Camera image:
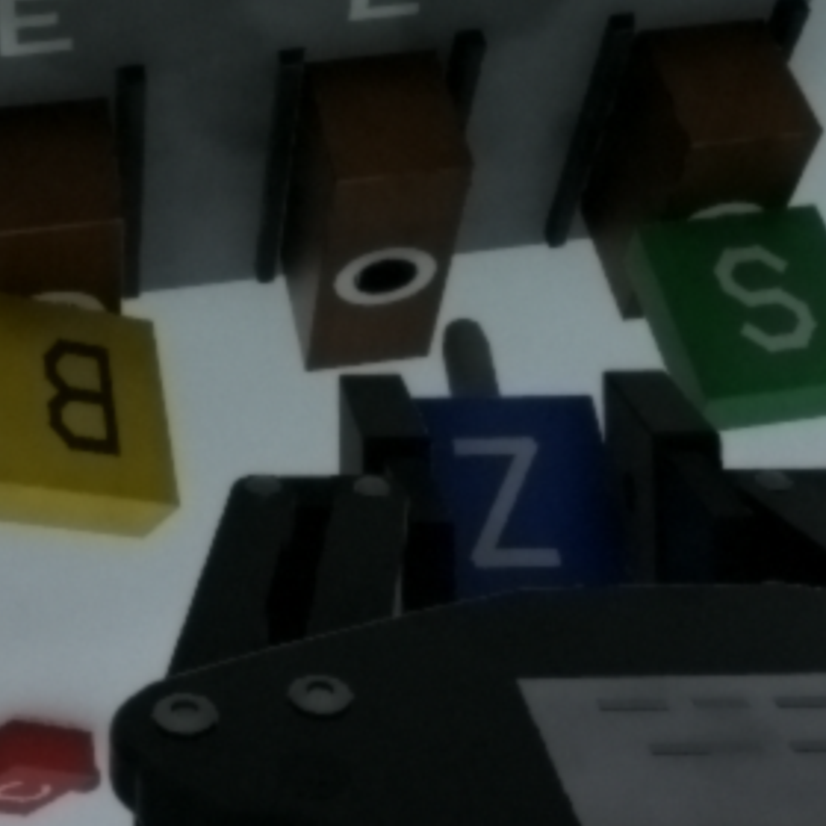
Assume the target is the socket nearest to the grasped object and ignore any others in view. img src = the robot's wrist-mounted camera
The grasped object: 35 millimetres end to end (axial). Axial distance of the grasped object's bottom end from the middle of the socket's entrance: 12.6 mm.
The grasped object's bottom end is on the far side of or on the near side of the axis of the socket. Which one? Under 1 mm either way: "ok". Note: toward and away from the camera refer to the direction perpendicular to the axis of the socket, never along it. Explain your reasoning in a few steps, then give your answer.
Leading end at (461, 326), socket at (385, 276)
Gap along the axis ≈ 12.6 mm
Pushed straight in, it lands at (433, 234)
Its miss has a component of 28.2 px to the near side
Scale that way ≈ 3.82 px/mm
Offset = 28.2 / 3.82 = 7.4 mm
Answer: near side
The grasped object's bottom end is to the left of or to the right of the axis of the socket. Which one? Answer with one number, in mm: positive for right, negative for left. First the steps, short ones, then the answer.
Leading end at (461, 326), socket at (385, 276)
Gap along the axis ≈ 12.6 mm
Pushed straight in, it lands at (433, 234)
Its miss has a component of 57.9 px right
Scale that way ≈ 7.49 px/mm
Offset = 57.9 / 7.49 = 7.7 mm
Answer: +7.7
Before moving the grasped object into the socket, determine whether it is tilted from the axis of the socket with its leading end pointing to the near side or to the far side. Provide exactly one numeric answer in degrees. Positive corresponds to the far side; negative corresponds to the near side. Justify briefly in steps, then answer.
If it were straight, the grasped object would be seen about 65° from end-on
It's seen about 62° from end-on
Its back end leans 65 - 62 = 3° to the near side, so its leading end points to the far side
Answer: +3
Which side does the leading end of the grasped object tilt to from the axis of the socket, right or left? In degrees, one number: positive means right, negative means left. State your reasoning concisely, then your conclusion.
Leading end at (461, 326)
20 mm back along its center line: (493, 491)
If it were straight, that would be at (512, 492)
The difference has a component of 17.6 px left
At about 8.63 px/mm, that's 17.6 / 8.63 = 2.0 mm
Its back end leans asin(2.0 / 20) = 6° that way, so its leading end points right
Answer: +6
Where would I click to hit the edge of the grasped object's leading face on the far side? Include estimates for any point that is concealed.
(464, 336)
